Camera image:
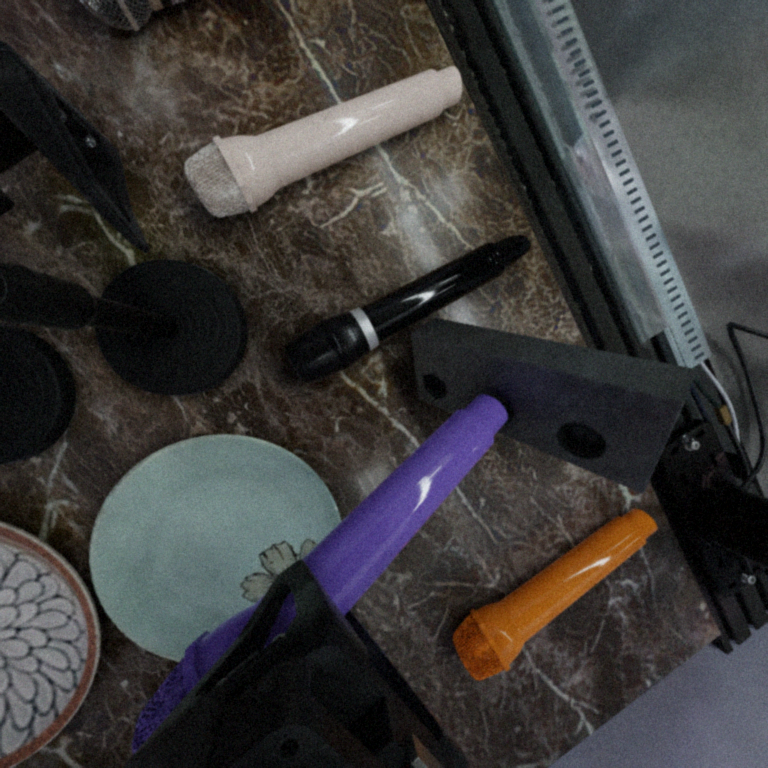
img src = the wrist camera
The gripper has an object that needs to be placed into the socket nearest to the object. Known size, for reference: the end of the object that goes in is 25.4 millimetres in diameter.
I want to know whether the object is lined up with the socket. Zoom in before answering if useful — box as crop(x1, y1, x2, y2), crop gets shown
crop(390, 350, 550, 510)
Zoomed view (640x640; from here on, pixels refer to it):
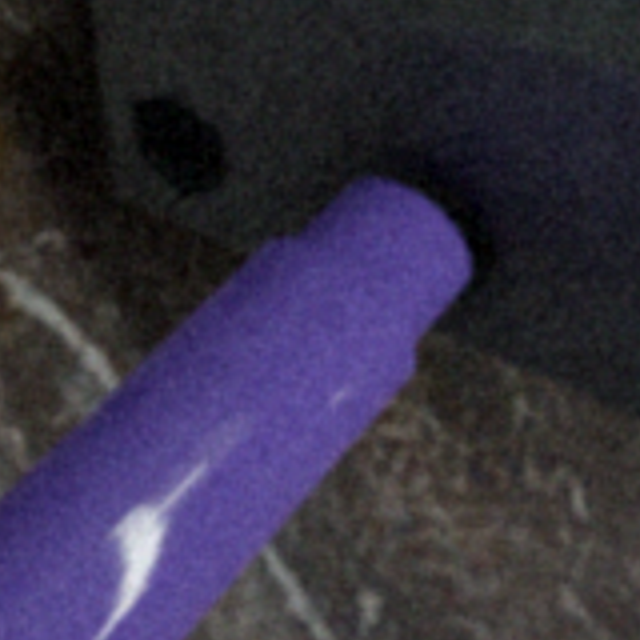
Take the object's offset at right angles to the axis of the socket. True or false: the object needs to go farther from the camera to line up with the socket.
True
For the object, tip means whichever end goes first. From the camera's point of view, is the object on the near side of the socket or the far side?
The near side.
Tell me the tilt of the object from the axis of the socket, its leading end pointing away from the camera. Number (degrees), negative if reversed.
-12
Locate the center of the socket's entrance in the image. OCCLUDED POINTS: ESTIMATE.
(423, 237)
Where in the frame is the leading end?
(408, 232)
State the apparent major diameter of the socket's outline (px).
154 px
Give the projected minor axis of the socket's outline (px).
104 px
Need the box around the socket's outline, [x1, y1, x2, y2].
[357, 173, 494, 299]
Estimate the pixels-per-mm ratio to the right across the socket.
5.9
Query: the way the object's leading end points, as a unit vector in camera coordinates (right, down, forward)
[0.72, -0.59, 0.37]
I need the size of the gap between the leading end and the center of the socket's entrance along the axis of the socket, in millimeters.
5.9 mm
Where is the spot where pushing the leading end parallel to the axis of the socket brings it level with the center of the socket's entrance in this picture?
(425, 215)
